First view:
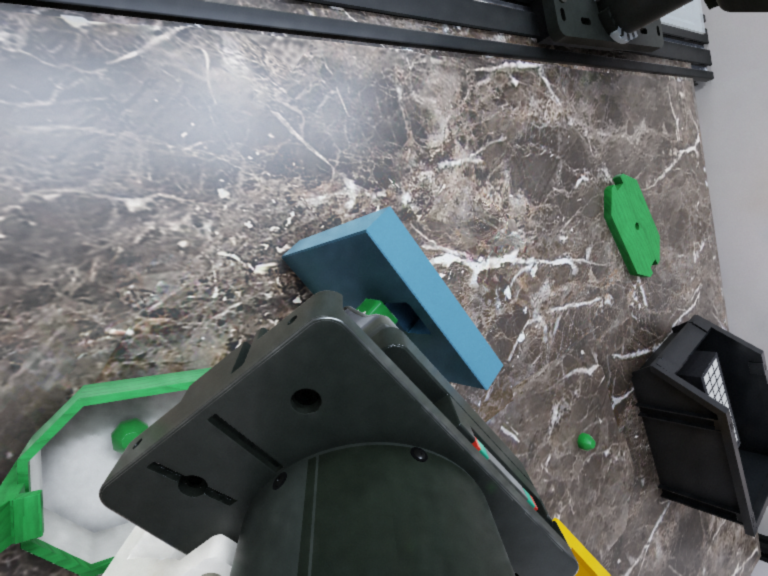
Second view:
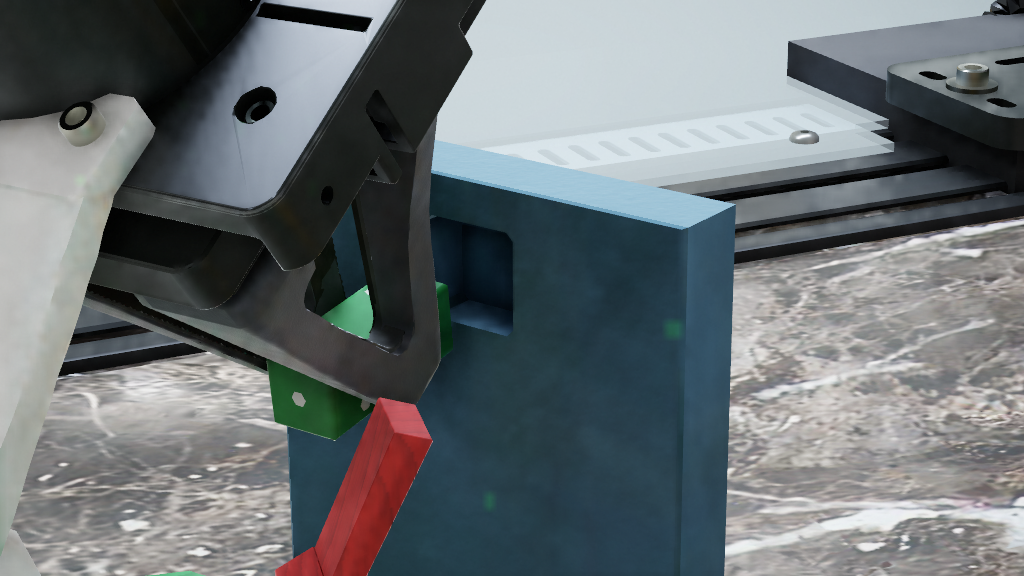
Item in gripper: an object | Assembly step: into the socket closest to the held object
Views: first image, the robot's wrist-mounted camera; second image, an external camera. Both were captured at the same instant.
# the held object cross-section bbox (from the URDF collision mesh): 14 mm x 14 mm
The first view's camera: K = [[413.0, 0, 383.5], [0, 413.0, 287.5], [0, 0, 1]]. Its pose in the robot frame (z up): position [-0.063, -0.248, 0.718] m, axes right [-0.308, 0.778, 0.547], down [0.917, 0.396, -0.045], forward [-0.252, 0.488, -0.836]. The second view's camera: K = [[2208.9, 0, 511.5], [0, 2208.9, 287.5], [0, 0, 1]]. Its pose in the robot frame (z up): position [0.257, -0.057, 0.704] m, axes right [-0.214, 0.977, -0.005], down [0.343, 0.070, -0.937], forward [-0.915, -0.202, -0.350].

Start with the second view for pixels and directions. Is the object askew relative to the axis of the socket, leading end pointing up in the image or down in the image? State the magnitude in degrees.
up, 8°
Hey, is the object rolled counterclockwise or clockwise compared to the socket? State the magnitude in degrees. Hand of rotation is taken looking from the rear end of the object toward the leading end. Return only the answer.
clockwise, 1°
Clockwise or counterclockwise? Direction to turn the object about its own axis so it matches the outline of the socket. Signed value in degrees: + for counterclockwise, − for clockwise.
1
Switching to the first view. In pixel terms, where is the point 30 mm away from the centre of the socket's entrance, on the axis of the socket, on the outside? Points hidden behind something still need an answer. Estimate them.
(365, 369)
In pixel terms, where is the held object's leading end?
(382, 308)
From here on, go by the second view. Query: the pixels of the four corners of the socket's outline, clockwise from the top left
(425, 213), (512, 234), (513, 338), (427, 314)
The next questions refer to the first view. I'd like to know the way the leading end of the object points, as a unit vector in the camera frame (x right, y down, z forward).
[0.63, -0.71, 0.30]
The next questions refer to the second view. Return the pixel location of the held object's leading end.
(422, 308)
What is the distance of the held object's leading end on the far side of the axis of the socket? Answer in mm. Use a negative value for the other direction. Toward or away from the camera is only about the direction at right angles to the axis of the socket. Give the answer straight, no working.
11.4
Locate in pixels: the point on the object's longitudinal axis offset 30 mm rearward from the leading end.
(320, 383)
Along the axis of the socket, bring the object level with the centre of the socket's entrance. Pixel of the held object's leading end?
(431, 304)
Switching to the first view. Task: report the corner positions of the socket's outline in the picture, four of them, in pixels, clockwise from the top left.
(382, 303), (407, 302), (432, 334), (406, 332)
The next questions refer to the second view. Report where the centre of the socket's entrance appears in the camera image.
(469, 275)
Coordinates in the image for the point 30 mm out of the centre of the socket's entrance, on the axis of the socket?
(359, 325)
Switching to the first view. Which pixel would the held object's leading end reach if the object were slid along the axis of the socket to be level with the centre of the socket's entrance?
(386, 304)
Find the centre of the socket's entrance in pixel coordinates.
(406, 318)
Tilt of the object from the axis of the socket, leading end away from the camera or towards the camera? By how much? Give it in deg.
towards, 8°
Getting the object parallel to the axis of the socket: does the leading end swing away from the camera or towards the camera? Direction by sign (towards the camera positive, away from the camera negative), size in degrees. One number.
-8
